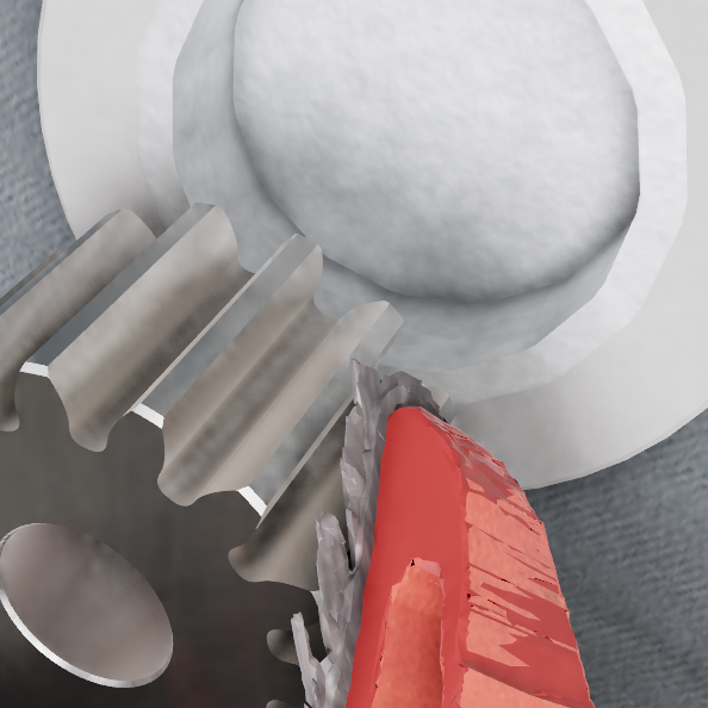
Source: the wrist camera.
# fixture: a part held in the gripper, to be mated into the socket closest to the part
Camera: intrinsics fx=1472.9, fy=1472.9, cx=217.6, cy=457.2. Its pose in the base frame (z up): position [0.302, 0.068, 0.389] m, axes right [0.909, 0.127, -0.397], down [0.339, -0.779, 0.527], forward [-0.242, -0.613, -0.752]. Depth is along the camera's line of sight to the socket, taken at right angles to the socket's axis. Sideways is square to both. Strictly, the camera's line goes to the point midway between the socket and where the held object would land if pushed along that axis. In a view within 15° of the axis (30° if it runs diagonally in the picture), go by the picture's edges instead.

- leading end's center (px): [233, 423]
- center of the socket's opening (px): [391, 157]
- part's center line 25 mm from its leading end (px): [85, 602]
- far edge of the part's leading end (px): [135, 545]
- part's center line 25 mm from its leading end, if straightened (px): [102, 595]
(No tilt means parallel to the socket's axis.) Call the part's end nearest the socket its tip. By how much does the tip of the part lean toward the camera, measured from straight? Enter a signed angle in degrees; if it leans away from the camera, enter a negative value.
4°
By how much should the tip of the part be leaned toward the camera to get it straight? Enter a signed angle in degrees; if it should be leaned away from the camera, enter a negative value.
-4°
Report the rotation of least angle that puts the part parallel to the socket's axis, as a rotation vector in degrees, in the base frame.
[-3, 3, 0]
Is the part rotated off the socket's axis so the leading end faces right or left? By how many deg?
right, 2°
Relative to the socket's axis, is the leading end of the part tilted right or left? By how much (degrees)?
right, 2°
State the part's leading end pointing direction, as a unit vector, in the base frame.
[0.05, 0.06, -1.00]
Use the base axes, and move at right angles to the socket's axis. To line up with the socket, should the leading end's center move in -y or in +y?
+y
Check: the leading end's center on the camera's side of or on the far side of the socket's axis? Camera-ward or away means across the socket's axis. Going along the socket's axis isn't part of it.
far side
